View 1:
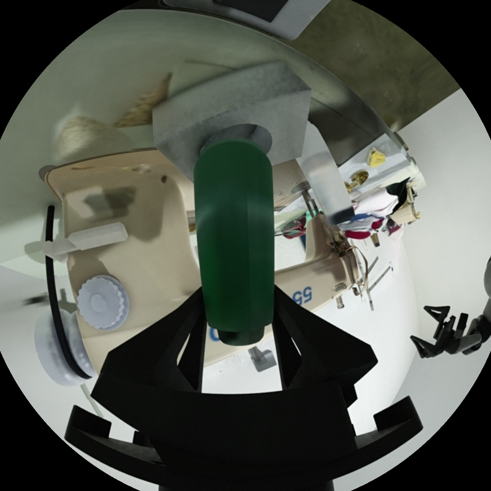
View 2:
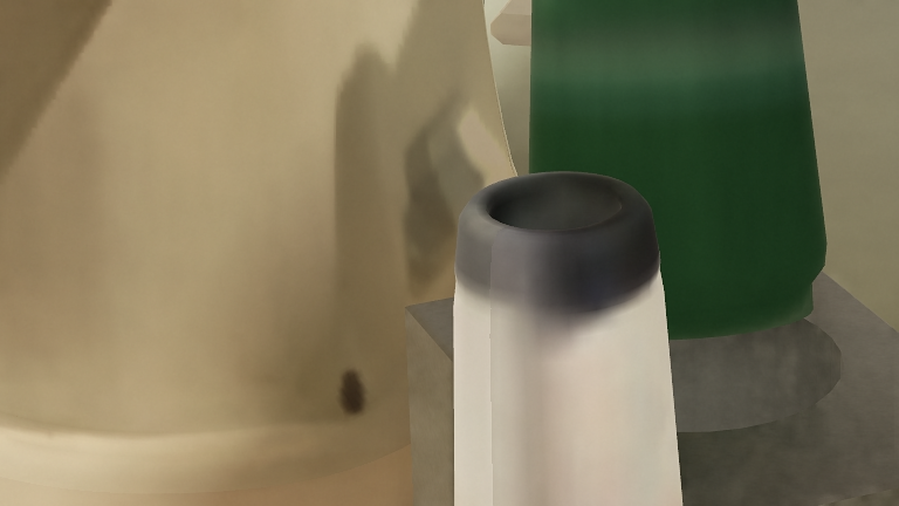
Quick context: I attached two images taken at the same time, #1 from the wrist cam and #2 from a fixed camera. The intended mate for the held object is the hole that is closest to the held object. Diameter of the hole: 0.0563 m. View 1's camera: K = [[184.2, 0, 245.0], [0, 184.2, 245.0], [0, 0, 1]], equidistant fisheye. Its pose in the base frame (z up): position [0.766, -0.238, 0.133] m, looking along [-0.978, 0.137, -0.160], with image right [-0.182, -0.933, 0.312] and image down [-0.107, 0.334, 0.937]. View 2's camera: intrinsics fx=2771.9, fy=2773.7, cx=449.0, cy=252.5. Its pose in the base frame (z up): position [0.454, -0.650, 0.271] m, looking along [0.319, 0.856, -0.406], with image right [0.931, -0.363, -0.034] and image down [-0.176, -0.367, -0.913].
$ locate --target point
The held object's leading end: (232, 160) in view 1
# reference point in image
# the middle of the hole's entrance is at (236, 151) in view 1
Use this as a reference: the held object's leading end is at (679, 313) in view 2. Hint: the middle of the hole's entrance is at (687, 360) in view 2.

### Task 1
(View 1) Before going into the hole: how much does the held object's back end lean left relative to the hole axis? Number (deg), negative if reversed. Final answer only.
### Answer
14

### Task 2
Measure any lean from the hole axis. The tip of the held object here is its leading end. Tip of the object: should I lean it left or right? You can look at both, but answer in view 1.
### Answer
Left.

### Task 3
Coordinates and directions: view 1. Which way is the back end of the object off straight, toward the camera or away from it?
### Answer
Toward the camera, by 3°.

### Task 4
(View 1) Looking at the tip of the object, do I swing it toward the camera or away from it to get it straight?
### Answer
Toward

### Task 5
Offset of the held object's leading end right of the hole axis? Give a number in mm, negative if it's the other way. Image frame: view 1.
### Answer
-5

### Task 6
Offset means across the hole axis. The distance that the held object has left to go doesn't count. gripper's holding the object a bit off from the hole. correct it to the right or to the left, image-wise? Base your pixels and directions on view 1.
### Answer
to the right

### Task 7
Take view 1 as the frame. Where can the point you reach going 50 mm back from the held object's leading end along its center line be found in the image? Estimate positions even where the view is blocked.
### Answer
(235, 225)

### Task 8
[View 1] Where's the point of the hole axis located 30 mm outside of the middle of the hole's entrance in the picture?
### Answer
(249, 184)

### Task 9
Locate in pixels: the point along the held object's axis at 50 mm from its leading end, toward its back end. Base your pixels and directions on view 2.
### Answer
(665, 42)

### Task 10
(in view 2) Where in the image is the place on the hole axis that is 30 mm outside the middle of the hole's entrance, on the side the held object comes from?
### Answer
(687, 209)

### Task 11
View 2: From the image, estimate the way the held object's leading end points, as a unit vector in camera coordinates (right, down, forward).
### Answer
[0.06, 0.99, 0.16]

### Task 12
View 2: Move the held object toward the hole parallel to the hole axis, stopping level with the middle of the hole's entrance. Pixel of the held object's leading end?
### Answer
(679, 347)

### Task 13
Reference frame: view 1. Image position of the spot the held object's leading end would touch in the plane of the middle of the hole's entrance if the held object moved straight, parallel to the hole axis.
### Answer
(229, 153)

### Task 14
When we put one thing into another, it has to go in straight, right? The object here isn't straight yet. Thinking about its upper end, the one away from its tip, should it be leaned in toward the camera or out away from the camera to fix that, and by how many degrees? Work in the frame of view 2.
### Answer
In toward the camera, 15 degrees.
